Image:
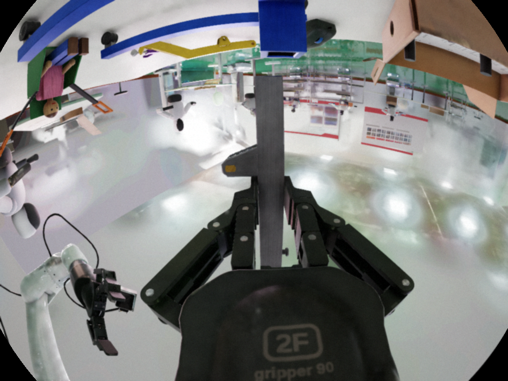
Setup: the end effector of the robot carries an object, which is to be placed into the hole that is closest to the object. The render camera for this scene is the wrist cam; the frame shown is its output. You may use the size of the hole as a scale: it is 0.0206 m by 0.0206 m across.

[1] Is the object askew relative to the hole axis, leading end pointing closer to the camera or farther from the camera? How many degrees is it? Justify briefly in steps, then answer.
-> If it were straight, the object would be seen about 86° from end-on
It's seen about 78° from end-on
Its rear end leans 86 - 78 = 8° closer to the camera, so its leading end points farther from the camera
=> Farther, 8°
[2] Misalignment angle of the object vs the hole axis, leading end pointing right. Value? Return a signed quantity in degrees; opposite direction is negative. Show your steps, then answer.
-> Leading end at (267, 78)
50 mm back along its center line: (269, 142)
If it were straight, that would be at (269, 141)
The difference has a component of 1.0 px right
At about 1.27 px/mm, that's 1.0 / 1.27 = 0.8 mm
Its rear end leans asin(0.8 / 50) = 1° that way, so its leading end points left
=> -1
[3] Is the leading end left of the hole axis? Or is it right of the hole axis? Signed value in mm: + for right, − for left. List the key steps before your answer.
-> Leading end at (267, 78), hole at (281, 54)
Gap along the axis ≈ 19.4 mm
Pushed straight in, it lands at (267, 54)
Its miss has a component of 14.6 px left
Scale that way ≈ 1.34 px/mm
Offset = 14.6 / 1.34 = 10.9 mm
=> -10.9
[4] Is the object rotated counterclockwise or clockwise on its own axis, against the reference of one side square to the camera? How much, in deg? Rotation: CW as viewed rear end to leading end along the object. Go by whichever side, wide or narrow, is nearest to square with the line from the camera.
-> Clockwise, 3°
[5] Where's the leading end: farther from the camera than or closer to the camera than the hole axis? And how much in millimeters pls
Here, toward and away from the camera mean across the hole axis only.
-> Can't tell exactly from this view: somewhere between 16.0 mm closer and 3.0 mm farther. I'd look again from closer, or from another side.
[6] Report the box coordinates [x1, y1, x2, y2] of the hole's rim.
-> [267, 52, 298, 57]
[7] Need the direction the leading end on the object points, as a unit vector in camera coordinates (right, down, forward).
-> [-0.04, -0.94, -0.34]
